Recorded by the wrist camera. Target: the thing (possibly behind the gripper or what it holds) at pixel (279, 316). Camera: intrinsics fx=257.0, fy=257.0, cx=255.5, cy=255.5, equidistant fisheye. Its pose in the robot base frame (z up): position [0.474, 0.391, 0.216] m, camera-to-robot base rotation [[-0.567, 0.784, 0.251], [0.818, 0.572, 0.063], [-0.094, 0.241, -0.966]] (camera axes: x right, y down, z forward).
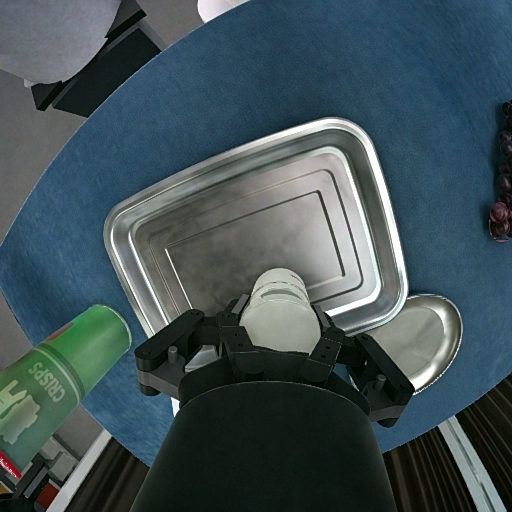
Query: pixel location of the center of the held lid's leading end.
[279, 330]
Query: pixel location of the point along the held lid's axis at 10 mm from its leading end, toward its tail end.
[278, 338]
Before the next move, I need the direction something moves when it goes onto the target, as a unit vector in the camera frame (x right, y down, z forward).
[0.09, -0.24, 0.97]
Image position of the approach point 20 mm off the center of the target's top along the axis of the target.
[278, 330]
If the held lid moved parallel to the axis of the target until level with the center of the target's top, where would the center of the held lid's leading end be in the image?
[279, 318]
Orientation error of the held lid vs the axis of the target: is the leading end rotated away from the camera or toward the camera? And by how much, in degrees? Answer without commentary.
Away, 1°
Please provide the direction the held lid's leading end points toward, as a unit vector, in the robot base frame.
[0.01, 0.01, -1.00]
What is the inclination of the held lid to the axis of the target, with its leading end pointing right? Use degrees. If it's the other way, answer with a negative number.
0
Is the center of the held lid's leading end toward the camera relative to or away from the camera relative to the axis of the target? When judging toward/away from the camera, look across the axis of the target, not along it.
Away
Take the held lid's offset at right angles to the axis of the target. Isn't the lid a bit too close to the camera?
No
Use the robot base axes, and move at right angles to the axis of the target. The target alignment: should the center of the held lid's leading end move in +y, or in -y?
-y
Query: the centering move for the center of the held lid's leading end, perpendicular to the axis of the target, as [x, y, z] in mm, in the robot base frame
[-1.4, -1.4, 0.0]
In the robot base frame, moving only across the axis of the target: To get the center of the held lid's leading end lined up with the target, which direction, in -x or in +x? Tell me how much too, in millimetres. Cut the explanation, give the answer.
-x, 1 mm
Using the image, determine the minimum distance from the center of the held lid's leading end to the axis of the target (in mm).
2 mm
